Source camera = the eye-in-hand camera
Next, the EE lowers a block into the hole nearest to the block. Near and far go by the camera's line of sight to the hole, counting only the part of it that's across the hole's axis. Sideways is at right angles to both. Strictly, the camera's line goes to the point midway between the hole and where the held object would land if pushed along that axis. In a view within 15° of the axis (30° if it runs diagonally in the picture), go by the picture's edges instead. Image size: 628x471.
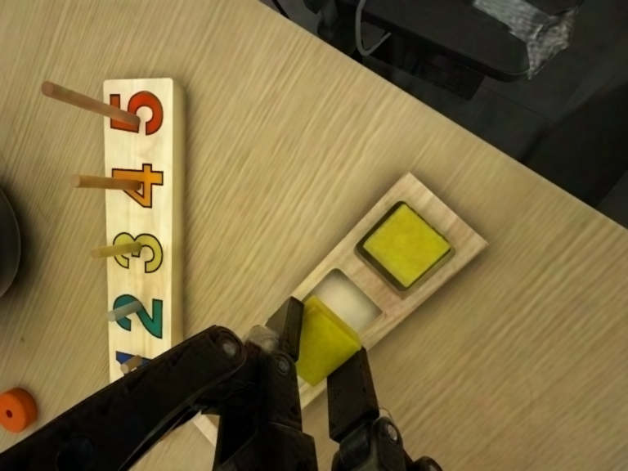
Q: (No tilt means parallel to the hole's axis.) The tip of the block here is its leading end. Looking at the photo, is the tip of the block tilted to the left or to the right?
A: To the left.
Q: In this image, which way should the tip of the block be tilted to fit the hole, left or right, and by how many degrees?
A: Right, 19 degrees
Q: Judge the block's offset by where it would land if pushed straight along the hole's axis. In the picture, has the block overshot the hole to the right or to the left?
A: It has overshot to the left.
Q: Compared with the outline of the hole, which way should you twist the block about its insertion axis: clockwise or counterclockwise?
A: Twist it counterclockwise.
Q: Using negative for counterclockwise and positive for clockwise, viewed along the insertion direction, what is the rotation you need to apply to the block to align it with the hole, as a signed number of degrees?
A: -4°
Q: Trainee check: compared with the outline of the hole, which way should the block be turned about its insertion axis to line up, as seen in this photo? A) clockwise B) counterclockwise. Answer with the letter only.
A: B
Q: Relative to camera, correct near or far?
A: Near
